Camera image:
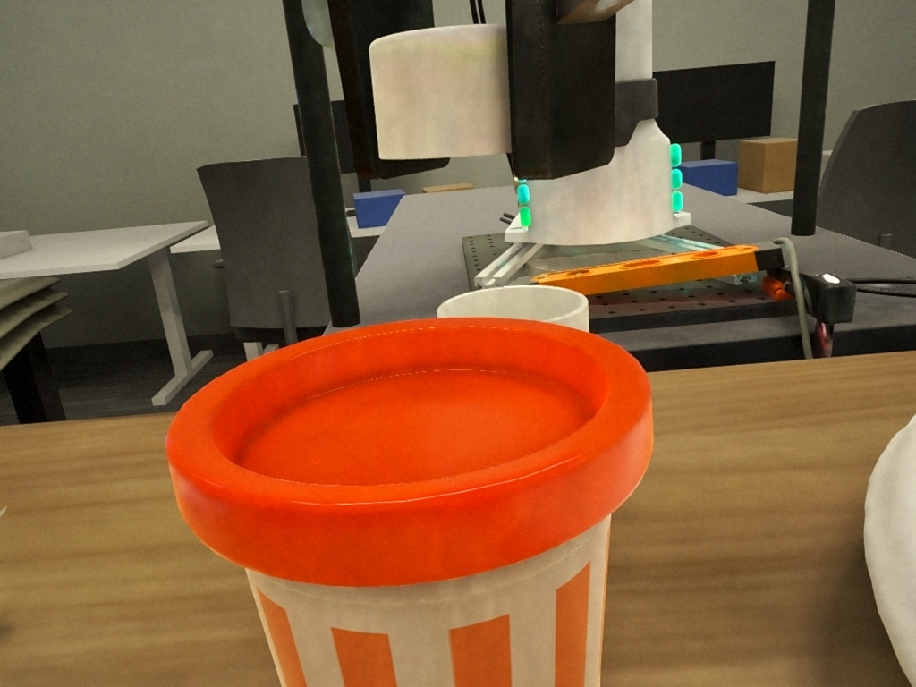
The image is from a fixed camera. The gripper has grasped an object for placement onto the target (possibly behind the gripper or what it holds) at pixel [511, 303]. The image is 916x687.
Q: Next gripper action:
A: Shift the object 6.3 mm to the right and 1.0 mm nearer to the camera. Then slide it straight on.
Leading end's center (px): [468, 152]
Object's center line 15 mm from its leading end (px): [462, 65]
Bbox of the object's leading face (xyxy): [379, 145, 557, 160]
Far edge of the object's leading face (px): [469, 149]
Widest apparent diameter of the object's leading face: 178 px
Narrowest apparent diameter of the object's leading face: 8 px
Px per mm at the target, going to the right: 5.1
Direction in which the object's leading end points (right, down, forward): [0.07, 0.95, 0.31]
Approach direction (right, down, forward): [0.09, 0.94, 0.33]
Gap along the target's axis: 29.2 mm
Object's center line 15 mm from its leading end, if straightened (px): [461, 65]
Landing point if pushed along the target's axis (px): [479, 304]
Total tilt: 1°
